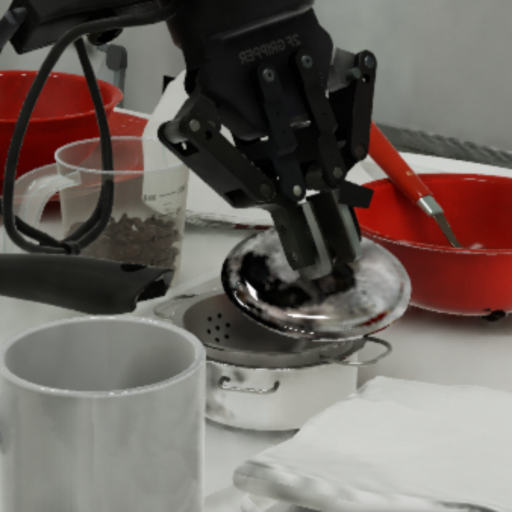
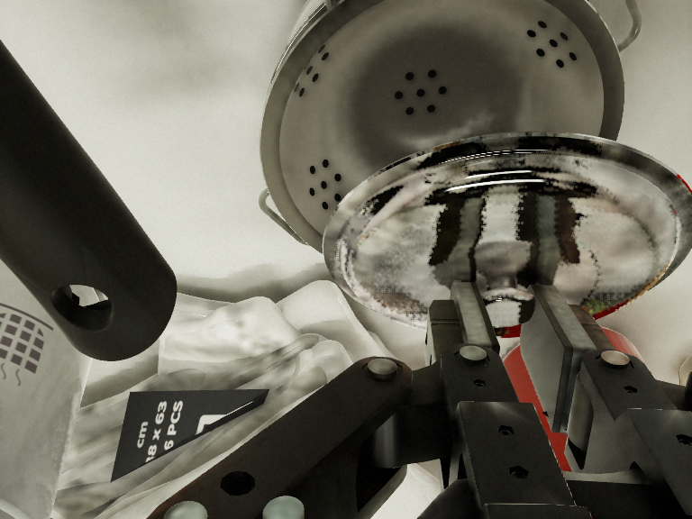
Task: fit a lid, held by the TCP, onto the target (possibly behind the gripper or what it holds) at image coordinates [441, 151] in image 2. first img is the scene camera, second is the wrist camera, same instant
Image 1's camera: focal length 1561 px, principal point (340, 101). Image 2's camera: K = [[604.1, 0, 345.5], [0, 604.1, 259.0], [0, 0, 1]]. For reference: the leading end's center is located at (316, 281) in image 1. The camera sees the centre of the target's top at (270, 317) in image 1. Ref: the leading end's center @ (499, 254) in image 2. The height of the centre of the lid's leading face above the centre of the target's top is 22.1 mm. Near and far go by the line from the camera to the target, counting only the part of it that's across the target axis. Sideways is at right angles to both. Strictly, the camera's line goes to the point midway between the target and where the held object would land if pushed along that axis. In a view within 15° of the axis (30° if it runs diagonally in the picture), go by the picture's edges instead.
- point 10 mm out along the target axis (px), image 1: (270, 298)
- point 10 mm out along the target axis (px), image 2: (449, 171)
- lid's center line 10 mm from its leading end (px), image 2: (501, 286)
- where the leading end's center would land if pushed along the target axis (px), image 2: (479, 204)
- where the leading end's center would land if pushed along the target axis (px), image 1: (315, 322)
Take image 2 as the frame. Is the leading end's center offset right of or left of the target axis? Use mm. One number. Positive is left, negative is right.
-4.5
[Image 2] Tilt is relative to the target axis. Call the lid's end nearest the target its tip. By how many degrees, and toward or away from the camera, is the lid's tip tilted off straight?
11 degrees, toward the camera.
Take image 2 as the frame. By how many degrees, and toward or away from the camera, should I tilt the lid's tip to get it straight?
11 degrees, away from the camera.
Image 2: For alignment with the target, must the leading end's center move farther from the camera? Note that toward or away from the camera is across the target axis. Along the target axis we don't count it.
no
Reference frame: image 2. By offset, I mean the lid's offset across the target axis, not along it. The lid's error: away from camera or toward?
Away from the camera.
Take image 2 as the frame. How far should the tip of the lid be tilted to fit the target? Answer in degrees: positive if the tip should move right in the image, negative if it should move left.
-13°
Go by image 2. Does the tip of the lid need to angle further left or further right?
Further left
